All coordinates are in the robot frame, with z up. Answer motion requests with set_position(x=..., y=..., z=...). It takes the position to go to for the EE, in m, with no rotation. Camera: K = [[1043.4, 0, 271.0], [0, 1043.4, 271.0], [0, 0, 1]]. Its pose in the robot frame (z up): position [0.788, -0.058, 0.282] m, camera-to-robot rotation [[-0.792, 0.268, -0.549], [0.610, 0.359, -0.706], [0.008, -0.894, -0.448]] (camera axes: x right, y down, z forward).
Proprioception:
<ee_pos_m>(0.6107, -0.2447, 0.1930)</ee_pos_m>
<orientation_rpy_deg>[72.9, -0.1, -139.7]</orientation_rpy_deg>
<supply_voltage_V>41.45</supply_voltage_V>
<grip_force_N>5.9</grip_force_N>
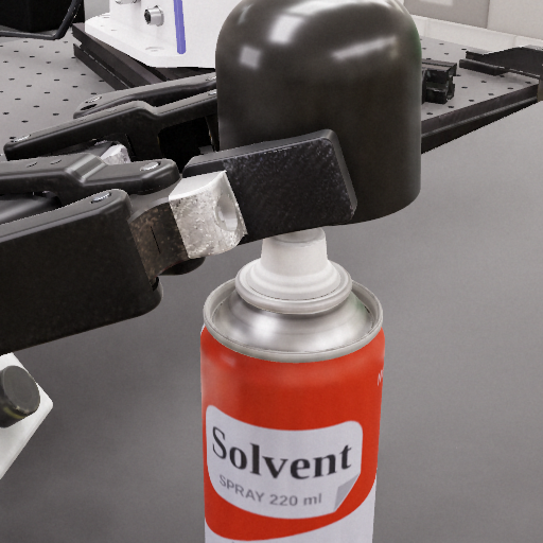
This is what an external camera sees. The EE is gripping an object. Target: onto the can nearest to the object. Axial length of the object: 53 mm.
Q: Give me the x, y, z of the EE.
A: (0.6107, -0.2447, 0.1930)
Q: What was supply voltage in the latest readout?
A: 41.45 V
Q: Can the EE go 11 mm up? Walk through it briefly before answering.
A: Now at (0.6107, -0.2447, 0.1930)
Move by (0.0000, 0.0000, 0.0110)
x: 0.6107 + 0.0000 = 0.6107
y: -0.2447 + 0.0000 = -0.2447
z: 0.1930 + 0.0110 = 0.2040
So: set_position(x=0.6107, y=-0.2447, z=0.2040)
